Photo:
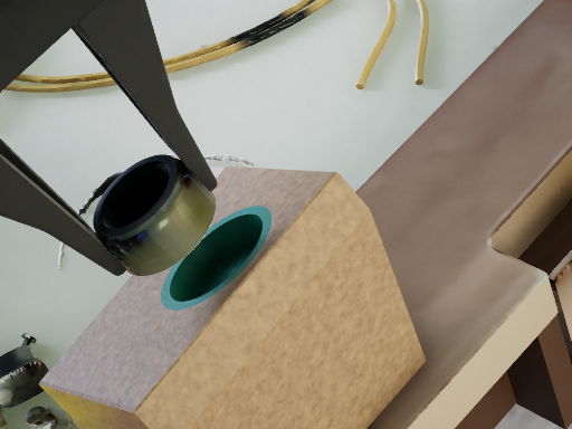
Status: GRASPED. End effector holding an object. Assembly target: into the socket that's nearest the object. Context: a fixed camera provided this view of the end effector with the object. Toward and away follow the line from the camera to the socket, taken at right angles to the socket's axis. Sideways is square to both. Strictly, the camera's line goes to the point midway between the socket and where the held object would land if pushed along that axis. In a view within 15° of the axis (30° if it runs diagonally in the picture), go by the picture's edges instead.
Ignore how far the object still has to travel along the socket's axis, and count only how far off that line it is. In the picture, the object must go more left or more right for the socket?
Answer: More right
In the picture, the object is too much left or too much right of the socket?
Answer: Too much left
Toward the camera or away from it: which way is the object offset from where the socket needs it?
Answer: Toward
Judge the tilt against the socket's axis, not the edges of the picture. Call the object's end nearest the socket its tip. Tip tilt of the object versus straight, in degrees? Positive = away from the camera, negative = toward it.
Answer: +9.4°
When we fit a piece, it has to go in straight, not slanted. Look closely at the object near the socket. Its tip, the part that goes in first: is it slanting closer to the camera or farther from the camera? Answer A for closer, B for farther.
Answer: B
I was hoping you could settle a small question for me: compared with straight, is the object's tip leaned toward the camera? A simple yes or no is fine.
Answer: No
